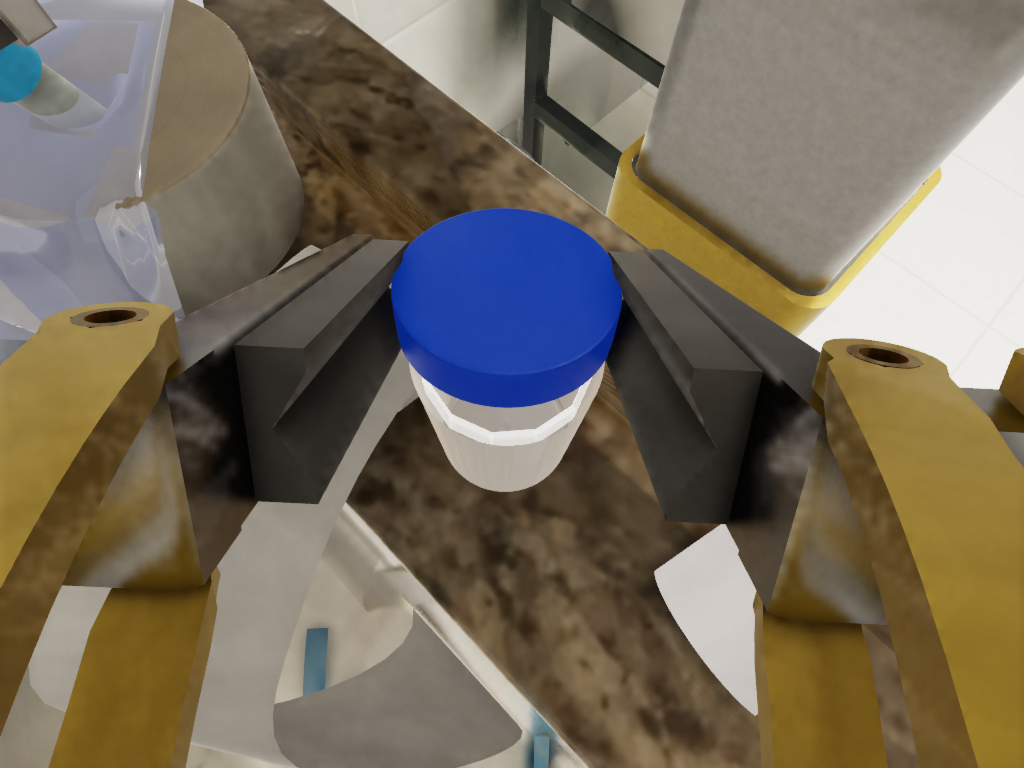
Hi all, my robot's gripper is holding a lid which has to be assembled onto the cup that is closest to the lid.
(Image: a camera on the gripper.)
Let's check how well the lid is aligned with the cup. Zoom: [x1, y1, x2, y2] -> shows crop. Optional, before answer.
[390, 150, 730, 490]
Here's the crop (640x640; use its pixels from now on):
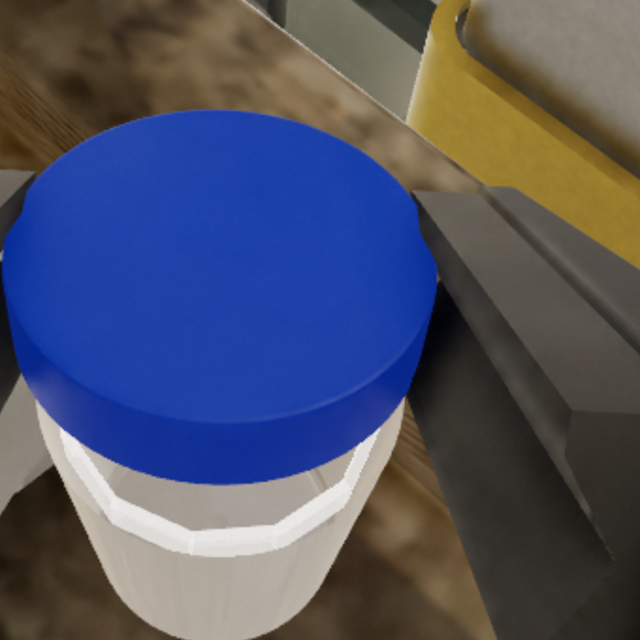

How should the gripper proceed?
Swing the lid's top 12° to the near side, pivoting on its lower end. Shift the lid 3.4 mm to the near side. Then slide it straight on.

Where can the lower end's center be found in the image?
(218, 313)

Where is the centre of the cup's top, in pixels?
(220, 386)

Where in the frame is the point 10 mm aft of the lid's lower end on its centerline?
(221, 249)

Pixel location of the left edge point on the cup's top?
(55, 381)

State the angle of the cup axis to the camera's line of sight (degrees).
25°

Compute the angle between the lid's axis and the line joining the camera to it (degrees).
42°

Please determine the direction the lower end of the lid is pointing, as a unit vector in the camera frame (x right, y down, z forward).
[-0.04, 0.57, 0.82]

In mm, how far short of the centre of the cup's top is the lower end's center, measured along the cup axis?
11.8 mm

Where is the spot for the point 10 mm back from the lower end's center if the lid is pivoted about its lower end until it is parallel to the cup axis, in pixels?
(219, 266)

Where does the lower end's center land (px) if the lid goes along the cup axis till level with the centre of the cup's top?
(217, 361)
